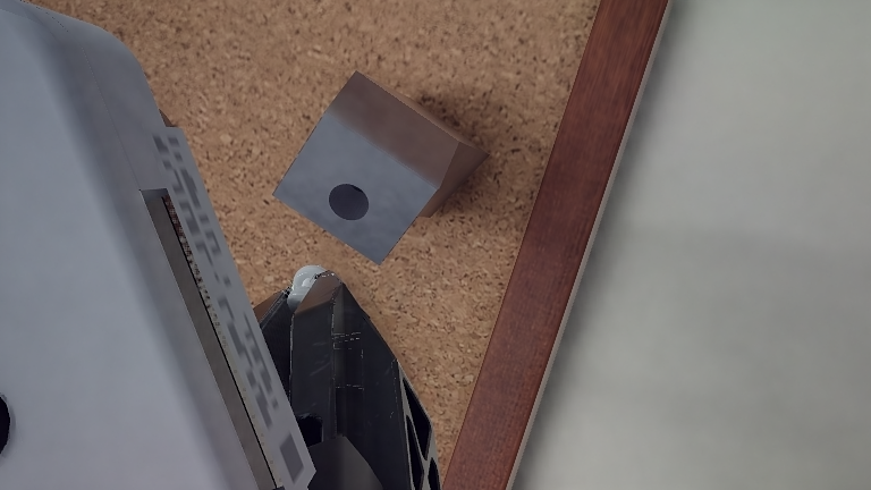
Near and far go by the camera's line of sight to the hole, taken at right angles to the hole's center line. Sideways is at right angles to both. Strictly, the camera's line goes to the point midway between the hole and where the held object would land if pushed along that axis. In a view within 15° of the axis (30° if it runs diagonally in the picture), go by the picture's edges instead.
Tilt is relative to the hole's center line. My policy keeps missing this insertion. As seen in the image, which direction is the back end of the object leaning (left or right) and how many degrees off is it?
Right, 3 degrees
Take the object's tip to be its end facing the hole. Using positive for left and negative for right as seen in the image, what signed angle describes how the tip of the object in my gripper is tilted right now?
3°
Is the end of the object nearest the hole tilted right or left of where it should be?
left
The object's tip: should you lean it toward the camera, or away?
toward
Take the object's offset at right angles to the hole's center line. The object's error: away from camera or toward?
Toward the camera.
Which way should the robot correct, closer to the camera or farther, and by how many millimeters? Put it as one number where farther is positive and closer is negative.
+1 mm
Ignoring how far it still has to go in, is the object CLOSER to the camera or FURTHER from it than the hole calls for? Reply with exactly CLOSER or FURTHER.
CLOSER
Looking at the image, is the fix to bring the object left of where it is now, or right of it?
The fix is to bring it left.
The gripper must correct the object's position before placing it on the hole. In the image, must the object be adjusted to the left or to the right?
To the left
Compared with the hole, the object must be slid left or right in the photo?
Left
